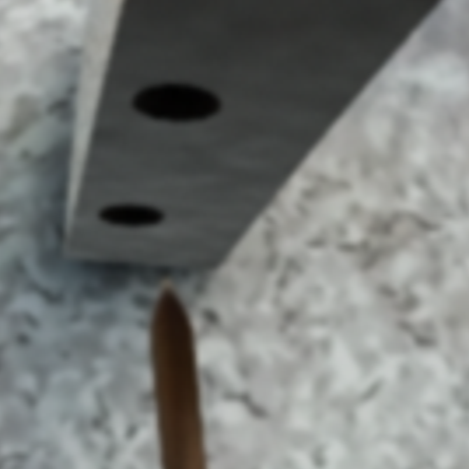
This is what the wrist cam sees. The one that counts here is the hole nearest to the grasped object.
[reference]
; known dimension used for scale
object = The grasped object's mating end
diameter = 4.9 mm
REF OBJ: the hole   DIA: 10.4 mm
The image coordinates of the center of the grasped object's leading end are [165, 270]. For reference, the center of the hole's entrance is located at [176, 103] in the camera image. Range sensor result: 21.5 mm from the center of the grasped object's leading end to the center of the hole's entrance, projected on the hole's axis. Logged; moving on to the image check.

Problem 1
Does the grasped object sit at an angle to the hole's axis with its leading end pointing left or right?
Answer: left
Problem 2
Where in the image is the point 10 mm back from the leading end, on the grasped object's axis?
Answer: [173, 354]
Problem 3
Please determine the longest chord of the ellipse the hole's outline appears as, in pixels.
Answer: 90
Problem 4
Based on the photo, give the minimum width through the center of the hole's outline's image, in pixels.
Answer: 38
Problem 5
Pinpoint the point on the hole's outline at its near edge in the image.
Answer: [177, 84]
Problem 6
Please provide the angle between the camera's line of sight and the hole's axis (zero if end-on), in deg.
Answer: 64
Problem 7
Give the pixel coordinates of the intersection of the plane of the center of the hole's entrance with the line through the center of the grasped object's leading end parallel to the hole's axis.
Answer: [176, 102]
